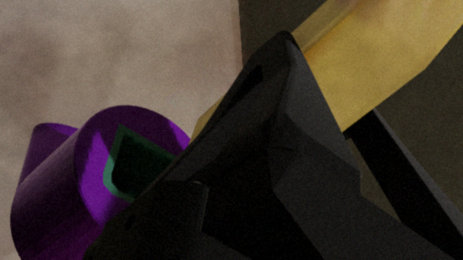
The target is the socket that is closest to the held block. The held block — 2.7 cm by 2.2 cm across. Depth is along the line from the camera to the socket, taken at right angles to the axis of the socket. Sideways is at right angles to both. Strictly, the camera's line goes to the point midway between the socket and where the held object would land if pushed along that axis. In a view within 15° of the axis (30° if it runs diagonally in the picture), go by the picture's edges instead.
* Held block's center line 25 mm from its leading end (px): x=272, y=121
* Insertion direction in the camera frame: [-0.68, 0.48, 0.56]
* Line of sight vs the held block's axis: 55°
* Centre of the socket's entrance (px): x=151, y=176
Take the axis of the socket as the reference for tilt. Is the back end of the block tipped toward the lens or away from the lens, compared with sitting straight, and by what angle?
Away from the lens, 6°
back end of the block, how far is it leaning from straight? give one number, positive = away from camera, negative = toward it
+6°
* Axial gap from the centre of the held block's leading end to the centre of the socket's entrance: 25.7 mm
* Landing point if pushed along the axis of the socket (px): x=174, y=195
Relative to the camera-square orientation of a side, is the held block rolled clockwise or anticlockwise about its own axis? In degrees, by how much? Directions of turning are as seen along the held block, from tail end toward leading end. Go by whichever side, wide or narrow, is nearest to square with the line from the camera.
22° anticlockwise
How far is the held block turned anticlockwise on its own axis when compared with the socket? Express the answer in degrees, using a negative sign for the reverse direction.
-10
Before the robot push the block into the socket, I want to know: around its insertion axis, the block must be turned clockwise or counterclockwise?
Counterclockwise
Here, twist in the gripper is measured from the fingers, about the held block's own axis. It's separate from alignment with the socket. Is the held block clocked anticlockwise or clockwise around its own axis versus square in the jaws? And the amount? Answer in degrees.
8° clockwise
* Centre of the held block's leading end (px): x=220, y=164
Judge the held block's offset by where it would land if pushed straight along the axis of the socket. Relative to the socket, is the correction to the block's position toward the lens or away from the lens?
Toward the lens
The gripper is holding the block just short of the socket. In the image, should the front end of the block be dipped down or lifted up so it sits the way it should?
up
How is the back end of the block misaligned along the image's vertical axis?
Tilted up
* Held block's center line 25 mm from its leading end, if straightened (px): x=273, y=129
